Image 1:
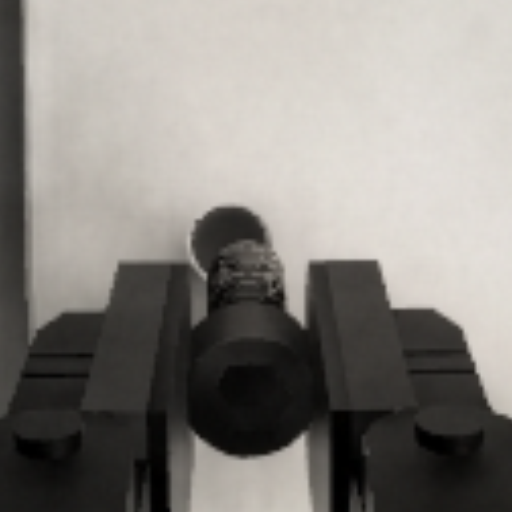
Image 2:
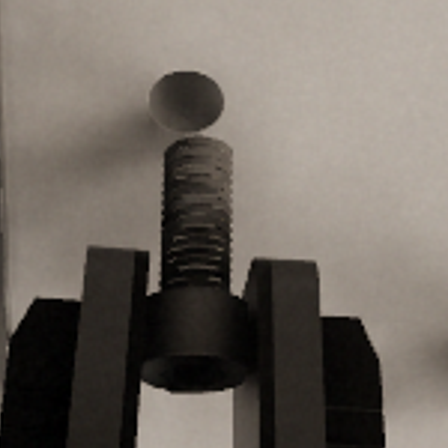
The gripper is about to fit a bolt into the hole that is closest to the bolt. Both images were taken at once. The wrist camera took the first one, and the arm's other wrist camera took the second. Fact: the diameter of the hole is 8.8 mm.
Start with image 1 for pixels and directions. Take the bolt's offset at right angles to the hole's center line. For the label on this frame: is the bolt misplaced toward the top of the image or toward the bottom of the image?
Bottom

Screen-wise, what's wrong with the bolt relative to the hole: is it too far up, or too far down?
It's too far down on the screen.

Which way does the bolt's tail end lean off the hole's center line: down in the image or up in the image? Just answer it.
Down

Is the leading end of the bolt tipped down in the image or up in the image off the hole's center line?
Up

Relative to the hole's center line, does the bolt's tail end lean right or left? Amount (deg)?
0°
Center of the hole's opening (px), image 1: [229, 246]
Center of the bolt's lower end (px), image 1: [246, 275]
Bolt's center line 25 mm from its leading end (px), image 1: [249, 382]
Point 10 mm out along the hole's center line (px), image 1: [230, 248]
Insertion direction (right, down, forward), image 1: [-0.04, -0.04, 1.00]
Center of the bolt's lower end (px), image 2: [198, 152]
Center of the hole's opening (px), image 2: [185, 103]
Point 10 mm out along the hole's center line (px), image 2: [186, 154]
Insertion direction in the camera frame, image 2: [-0.05, -0.70, 0.71]
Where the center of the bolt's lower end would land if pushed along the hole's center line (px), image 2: [197, 124]
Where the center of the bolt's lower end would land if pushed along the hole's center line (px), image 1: [245, 272]
